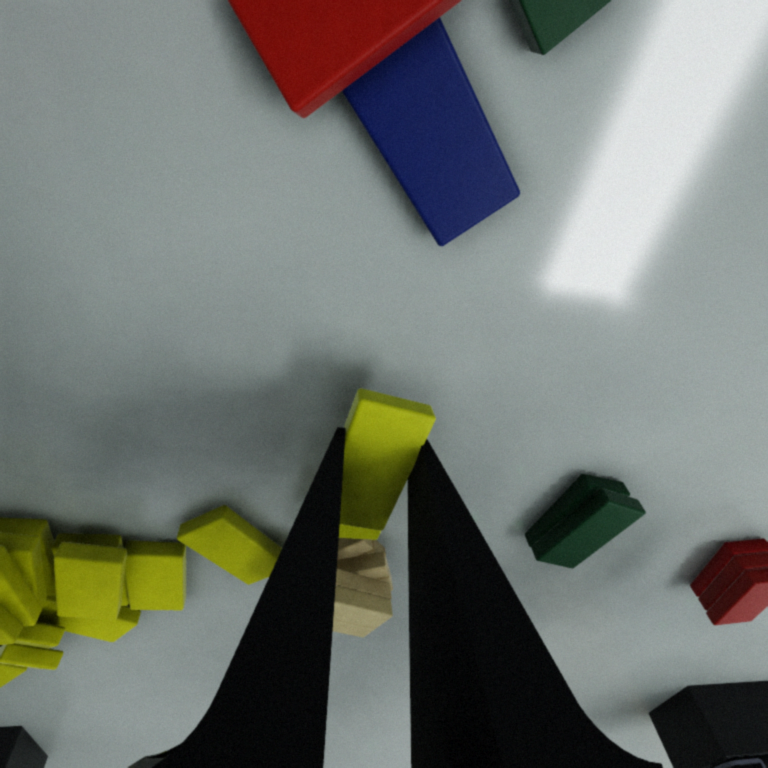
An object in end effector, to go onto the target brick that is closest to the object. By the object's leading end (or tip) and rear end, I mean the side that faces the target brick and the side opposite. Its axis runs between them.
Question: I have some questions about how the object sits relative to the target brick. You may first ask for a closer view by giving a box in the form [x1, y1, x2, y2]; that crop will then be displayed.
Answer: [130, 140, 560, 570]
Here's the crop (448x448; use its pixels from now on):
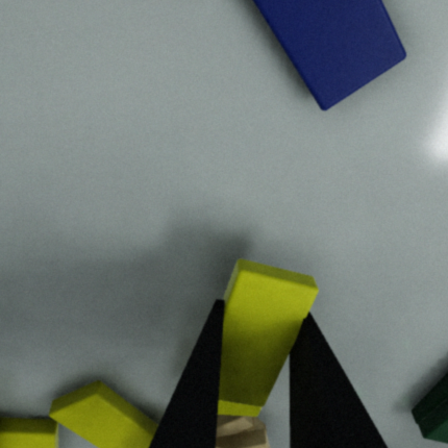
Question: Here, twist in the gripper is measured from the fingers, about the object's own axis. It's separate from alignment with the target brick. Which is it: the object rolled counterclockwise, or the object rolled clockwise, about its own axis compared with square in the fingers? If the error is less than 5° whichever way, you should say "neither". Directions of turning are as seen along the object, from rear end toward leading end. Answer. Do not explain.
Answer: clockwise
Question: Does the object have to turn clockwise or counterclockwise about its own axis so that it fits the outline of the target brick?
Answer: counterclockwise
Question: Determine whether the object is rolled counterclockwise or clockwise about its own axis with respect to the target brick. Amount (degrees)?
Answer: clockwise, 6°
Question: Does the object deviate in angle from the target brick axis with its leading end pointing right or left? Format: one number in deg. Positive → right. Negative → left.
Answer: -2
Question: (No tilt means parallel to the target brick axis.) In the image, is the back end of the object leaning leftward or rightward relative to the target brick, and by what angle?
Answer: Rightward, 2°
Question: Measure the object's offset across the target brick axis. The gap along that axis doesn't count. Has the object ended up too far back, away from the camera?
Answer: No
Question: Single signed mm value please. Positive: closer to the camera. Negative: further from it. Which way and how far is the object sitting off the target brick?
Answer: 29
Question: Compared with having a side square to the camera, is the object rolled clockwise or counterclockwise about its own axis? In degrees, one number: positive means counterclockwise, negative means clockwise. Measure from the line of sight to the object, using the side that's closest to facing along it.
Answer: -26
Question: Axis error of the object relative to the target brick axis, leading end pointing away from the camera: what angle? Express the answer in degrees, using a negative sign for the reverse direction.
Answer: 10
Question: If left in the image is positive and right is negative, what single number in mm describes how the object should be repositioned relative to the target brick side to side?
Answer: +4 mm
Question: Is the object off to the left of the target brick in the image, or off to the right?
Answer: It's off to the right.
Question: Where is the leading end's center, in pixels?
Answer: (250,329)
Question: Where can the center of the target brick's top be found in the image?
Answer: (242,378)
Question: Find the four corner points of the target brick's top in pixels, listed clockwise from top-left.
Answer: (223,330), (293,337), (258,418), (197,414)
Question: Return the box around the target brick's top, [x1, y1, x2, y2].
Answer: [197, 330, 293, 418]
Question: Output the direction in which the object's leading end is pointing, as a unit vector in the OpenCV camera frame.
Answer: [-0.13, -0.49, 0.86]
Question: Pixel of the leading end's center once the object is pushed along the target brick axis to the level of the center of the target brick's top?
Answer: (248,314)
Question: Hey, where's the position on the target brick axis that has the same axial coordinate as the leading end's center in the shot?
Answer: (243,393)
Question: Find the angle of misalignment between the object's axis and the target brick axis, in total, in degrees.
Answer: 10°
